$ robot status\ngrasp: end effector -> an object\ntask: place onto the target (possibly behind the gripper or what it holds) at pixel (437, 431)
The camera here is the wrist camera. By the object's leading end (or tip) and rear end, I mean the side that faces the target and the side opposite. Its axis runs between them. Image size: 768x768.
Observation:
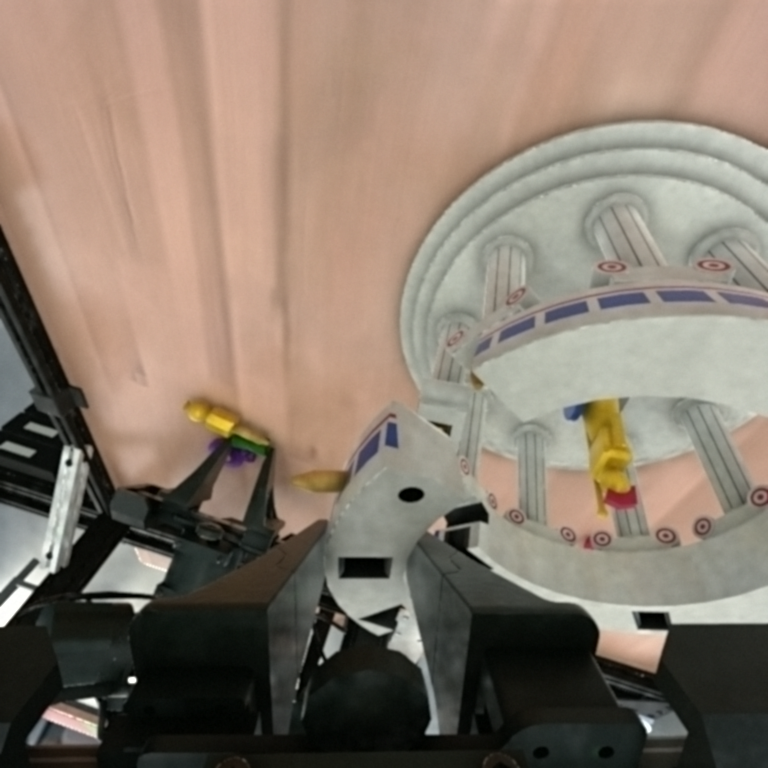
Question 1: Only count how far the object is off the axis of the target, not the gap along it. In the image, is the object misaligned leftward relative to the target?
Yes
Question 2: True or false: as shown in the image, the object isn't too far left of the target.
False
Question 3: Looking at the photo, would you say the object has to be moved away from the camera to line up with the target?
No
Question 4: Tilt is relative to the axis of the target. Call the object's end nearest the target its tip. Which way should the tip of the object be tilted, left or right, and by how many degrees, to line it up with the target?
Right, 15 degrees
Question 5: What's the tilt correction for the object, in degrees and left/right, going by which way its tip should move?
15° right
